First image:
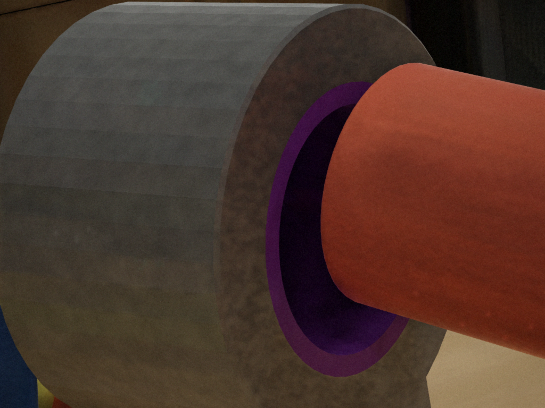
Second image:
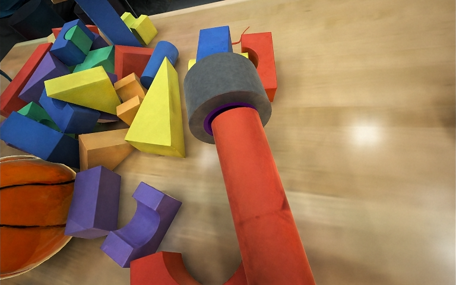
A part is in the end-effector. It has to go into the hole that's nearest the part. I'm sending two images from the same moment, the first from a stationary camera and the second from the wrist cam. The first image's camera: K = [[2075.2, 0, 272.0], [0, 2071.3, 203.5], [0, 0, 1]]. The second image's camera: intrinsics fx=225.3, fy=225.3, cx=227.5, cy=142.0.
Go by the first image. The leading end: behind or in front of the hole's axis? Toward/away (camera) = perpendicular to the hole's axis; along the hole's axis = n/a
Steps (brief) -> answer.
The first image: leading end at x=390, y=183, hole at x=354, y=229
The second image: leading end at x=234, y=120, hole at x=231, y=121
Let g be the gap along the axis, d the offset away from the first image's camera, and s the offset downward in the first image
s ≈ -7.3 mm
In the first image it looks 4.9 mm out along the axis: 0.83 g + 0.55 d + 0.01 s = 4.9
In the second image it looks 2.9 mm across the axis (right is positive): 0.98 d - 0.19 s = 2.9
Solving: g = 5.0 mm, d = 1.5 mm
Answer: behind
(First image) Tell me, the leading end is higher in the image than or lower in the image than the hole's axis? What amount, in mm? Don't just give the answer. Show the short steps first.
Leading end at x=390, y=183, hole at x=354, y=229
Gap along the axis ≈ 5.0 mm
Pushed straight in, it lands at x=363, y=181
Its miss has a component of 48.3 px toward the top of the picture
Scale that way ≈ 6.57 px/mm
Offset = 48.3 / 6.57 = 7.4 mm
Answer: higher, 7.4 mm
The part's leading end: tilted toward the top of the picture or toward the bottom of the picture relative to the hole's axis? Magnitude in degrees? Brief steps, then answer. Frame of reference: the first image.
Leading end at x=390, y=183
20 mm back along its center line: x=505, y=213
If it were straight, that would be at x=506, y=191
The difference has a component of 21.9 px toward the bottom of the picture
At about 6.87 px/mm, that's 21.9 / 6.87 = 3.2 mm
Its rear end leans asin(3.2 / 20) = 9° that way, so its leading end points toward the top of the picture
Answer: up, 9 degrees
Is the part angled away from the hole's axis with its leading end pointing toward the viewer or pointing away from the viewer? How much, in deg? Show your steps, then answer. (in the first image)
Leading end at x=390, y=183
20 mm back along its center line: x=505, y=213
If it were straight, that would be at x=506, y=191
The difference has a component of 2.0 px away from the viewer
At about 3.4 px/mm, that's 2.0 / 3.4 = 0.6 mm
Its rear end leans asin(0.6 / 20) = 2° that way, so its leading end points toward the viewer
Answer: toward, 2 degrees
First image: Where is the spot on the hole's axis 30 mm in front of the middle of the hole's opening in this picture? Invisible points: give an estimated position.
x=528, y=244
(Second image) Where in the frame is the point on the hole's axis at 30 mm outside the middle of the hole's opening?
x=239, y=153
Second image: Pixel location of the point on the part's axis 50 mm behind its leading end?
x=252, y=182
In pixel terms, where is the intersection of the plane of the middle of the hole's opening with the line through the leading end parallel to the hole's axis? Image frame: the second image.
x=233, y=115
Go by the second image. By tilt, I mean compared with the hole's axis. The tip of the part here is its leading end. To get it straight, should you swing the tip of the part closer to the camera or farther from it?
farther
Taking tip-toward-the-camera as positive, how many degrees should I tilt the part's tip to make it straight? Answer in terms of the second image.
-9 degrees
